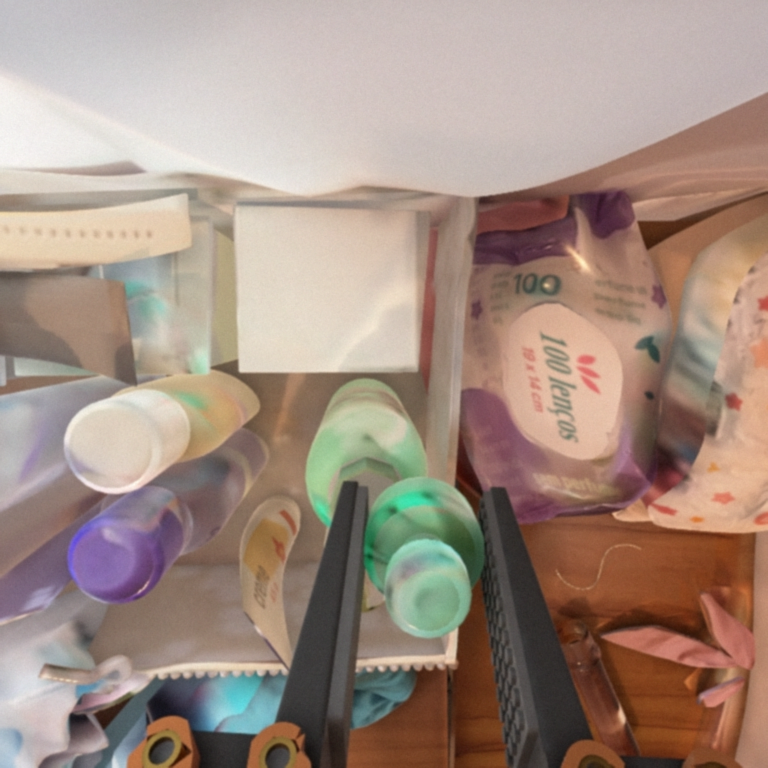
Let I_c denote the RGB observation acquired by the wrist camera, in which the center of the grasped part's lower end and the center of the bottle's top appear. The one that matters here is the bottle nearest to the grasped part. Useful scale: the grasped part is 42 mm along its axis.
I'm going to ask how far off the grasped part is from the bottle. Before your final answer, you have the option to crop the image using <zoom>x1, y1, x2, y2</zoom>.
<zoom>300, 410, 580, 690</zoom>
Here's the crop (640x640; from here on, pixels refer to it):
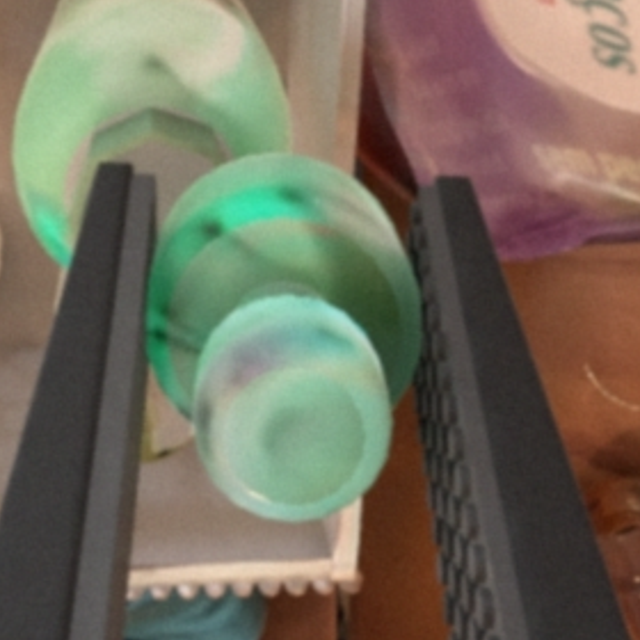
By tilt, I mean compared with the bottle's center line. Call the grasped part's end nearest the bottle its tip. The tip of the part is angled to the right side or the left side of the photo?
It is angled to the right side.
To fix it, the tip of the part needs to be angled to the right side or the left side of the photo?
It needs to be angled to the left side.
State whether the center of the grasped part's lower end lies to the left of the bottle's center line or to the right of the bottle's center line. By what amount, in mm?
15.8 mm right
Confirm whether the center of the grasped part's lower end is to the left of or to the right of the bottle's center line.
right
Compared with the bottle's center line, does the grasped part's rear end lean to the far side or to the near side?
near side
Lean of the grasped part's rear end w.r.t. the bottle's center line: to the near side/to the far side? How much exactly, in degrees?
3.6° to the near side
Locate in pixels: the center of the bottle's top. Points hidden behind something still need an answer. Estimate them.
(157, 216)
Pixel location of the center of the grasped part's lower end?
(277, 276)
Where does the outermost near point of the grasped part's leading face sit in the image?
(258, 153)
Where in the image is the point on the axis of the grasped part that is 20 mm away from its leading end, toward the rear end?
(283, 339)
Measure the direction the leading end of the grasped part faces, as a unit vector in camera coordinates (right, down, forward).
[0.04, -0.07, 1.00]
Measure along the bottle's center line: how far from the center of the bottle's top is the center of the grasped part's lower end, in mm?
28.8 mm
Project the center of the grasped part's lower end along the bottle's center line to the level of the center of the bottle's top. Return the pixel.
(255, 200)
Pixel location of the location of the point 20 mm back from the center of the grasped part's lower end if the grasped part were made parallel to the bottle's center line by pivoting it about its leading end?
(298, 348)
